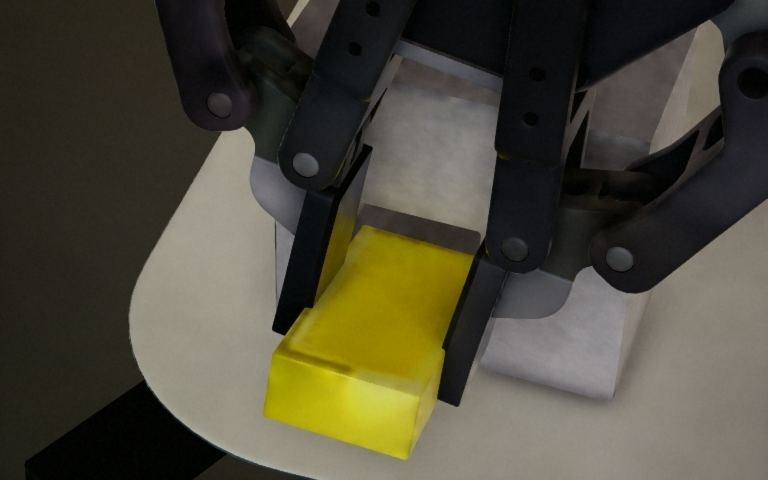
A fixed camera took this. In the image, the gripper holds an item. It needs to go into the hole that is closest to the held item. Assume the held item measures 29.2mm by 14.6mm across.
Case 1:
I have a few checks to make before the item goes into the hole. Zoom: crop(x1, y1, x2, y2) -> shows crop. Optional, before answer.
crop(200, 60, 620, 480)
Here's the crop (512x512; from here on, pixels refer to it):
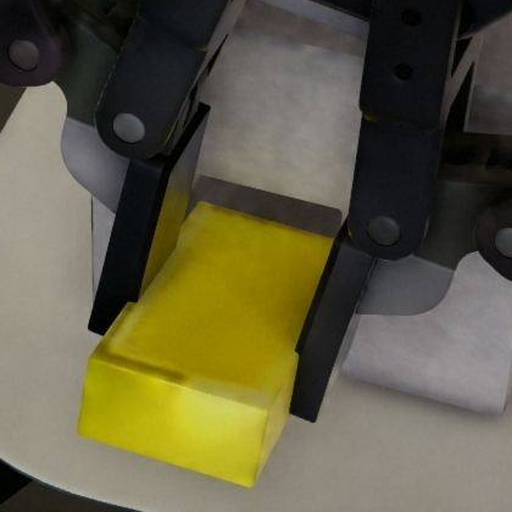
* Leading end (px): (270, 257)
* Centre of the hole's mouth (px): (250, 226)
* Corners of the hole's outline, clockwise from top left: (164, 165), (342, 210), (336, 287), (163, 242)
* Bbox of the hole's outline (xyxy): [163, 165, 342, 287]
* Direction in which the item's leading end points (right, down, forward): [0.27, -0.41, 0.87]
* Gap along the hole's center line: 3.9 mm
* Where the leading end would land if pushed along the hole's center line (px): (277, 243)

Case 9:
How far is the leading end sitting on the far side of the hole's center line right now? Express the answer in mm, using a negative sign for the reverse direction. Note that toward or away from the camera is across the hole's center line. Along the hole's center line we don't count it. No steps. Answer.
0.6

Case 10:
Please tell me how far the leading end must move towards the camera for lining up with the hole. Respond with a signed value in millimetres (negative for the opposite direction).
0.6

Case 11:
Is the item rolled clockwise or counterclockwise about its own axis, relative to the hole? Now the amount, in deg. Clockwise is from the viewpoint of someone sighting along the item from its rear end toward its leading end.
Clockwise, 3.5°

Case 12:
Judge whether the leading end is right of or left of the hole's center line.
Right

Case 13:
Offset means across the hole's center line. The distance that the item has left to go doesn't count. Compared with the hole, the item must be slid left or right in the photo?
Left

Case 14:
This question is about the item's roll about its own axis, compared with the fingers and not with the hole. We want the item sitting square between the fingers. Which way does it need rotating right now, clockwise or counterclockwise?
It needs rotating clockwise, by 6.3°.

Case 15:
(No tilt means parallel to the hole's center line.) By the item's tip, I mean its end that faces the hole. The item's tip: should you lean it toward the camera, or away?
toward

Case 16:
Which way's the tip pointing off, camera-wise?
Away from the camera.

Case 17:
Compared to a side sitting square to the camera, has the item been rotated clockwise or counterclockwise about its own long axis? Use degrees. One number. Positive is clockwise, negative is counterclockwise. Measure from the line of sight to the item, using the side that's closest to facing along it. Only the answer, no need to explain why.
-17.5
